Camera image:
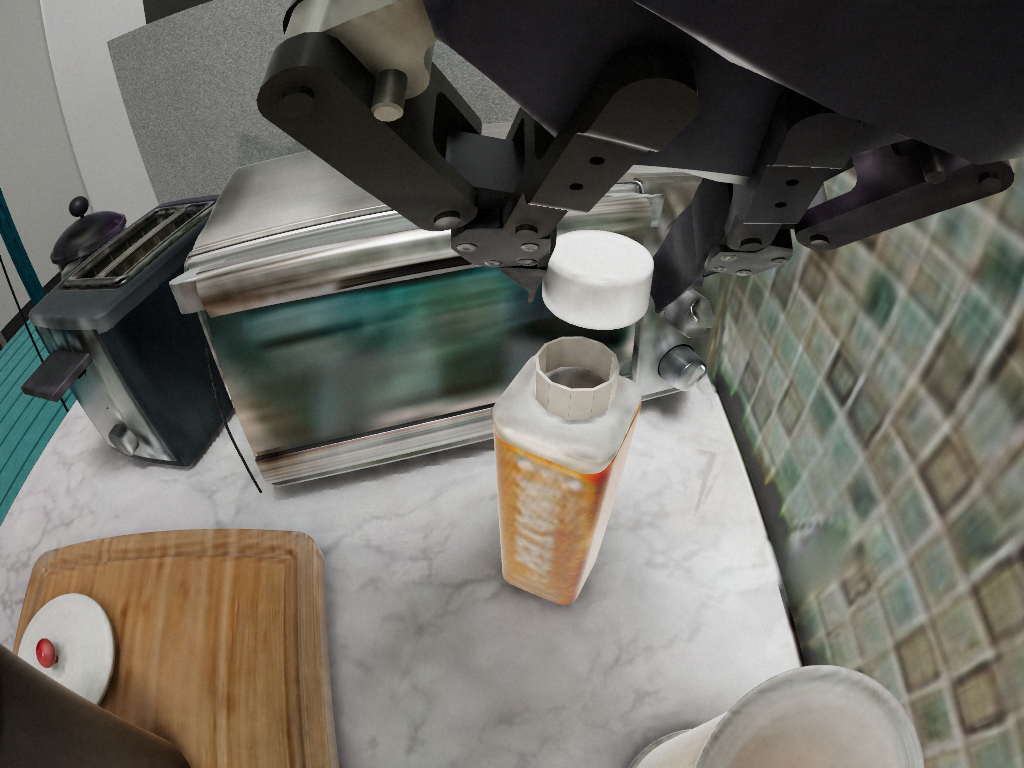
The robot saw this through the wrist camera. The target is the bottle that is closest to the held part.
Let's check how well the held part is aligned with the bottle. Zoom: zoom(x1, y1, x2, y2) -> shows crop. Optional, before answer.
zoom(470, 240, 690, 460)
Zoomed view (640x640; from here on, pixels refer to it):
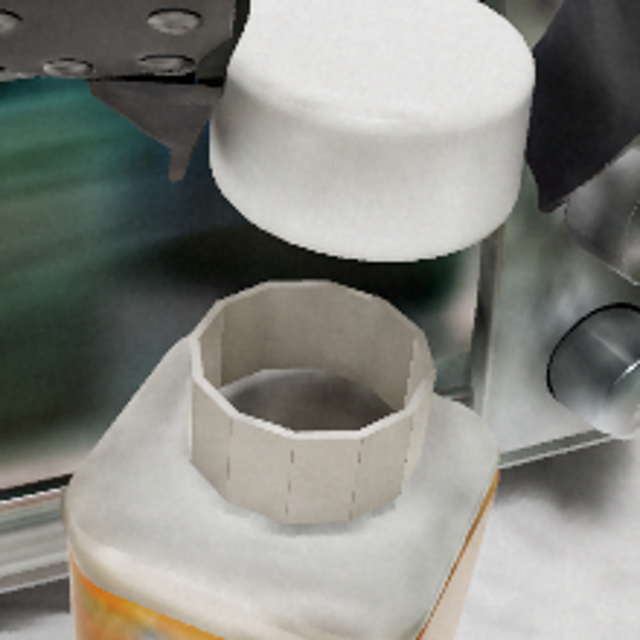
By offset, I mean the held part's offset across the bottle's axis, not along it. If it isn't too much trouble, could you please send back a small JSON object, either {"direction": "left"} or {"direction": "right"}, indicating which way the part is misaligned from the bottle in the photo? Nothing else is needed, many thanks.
{"direction": "right"}
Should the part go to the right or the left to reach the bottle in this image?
The left
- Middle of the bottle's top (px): (312, 355)
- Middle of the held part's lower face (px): (364, 172)
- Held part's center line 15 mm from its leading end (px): (375, 76)
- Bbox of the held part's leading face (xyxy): [209, 92, 516, 266]
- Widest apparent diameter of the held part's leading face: 309 px
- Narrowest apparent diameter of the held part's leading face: 170 px
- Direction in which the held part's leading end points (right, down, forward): [0.00, 0.73, 0.69]
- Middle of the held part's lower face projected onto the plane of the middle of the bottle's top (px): (343, 351)
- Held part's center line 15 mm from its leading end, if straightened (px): (374, 75)
